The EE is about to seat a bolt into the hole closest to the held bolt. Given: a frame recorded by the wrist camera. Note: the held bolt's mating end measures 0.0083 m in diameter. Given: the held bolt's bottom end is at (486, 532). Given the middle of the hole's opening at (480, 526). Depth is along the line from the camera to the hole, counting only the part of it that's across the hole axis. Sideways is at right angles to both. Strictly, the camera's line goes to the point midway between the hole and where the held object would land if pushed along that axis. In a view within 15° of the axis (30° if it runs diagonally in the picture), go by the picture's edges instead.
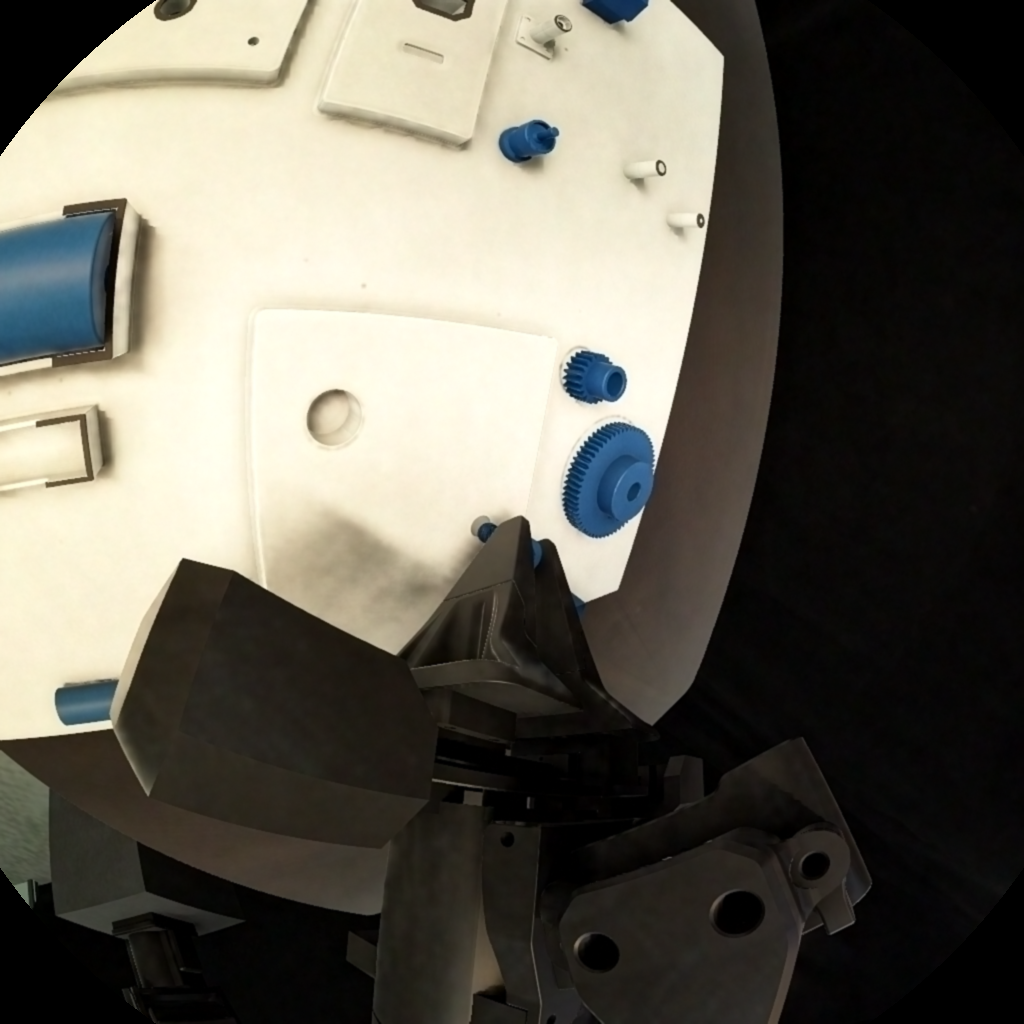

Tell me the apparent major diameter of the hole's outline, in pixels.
23 px
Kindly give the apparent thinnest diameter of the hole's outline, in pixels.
17 px
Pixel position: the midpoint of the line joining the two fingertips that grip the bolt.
(522, 531)
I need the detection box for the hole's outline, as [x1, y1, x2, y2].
[471, 515, 490, 536]
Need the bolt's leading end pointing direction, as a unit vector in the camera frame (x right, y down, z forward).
[-0.54, -0.27, 0.80]
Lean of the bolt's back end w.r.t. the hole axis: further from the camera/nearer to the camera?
Nearer
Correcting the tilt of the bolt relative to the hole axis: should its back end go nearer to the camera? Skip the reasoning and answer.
No
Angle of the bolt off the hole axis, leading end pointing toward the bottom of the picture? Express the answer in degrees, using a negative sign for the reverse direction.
4
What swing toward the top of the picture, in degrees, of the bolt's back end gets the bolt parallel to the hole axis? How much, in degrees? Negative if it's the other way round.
-4
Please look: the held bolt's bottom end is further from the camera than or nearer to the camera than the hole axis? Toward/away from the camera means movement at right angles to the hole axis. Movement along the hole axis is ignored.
Further
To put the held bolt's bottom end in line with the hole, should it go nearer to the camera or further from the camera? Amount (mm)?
Nearer, 3.3 mm
